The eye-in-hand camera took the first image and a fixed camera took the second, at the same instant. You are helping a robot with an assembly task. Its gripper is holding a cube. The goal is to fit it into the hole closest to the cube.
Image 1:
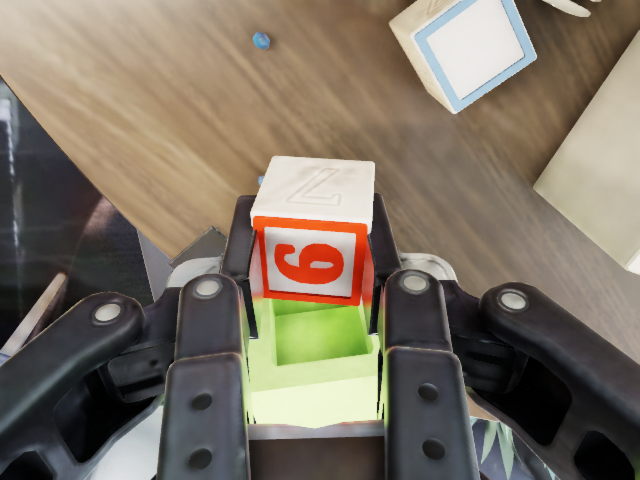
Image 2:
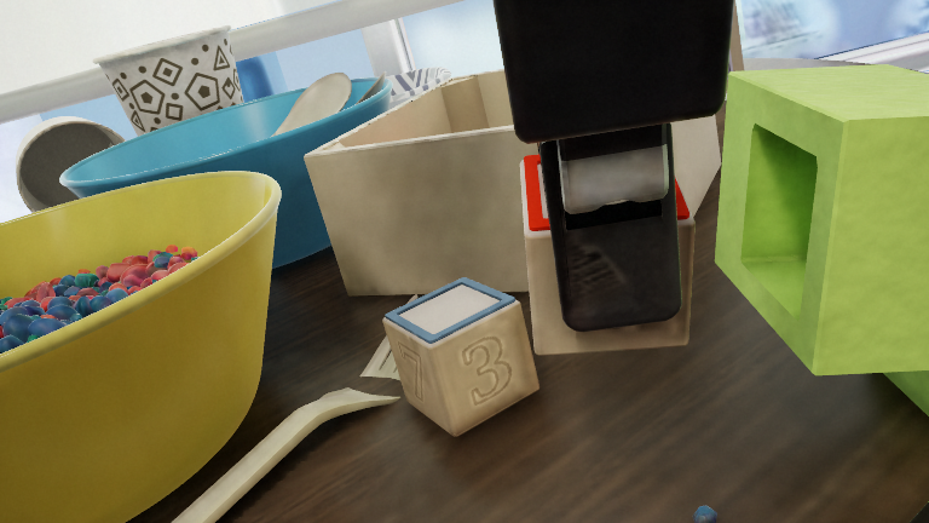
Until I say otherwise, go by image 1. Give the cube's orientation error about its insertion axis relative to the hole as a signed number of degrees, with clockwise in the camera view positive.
13°
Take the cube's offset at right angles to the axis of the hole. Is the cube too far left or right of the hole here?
right
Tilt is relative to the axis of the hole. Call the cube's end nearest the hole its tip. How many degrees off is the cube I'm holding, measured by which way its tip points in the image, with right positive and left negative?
-4°
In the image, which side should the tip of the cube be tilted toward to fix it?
Right
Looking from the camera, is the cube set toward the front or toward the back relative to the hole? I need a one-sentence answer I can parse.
It is set toward the back.
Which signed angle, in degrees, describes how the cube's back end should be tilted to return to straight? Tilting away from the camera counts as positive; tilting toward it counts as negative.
-4°
